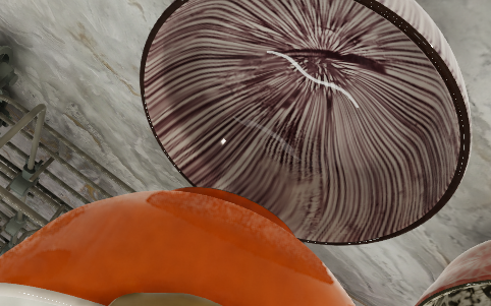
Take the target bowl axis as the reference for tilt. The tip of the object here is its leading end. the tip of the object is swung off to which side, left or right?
left
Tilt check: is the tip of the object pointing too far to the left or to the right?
left
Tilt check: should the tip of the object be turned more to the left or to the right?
right
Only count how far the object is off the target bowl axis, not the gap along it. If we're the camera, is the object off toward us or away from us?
away from us
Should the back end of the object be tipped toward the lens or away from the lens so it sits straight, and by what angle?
Away from the lens, 1.9°
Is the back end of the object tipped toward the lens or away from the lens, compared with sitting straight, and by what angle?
Toward the lens, 1.9°
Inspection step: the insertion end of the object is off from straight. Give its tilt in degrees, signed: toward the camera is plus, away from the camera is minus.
-1.9°
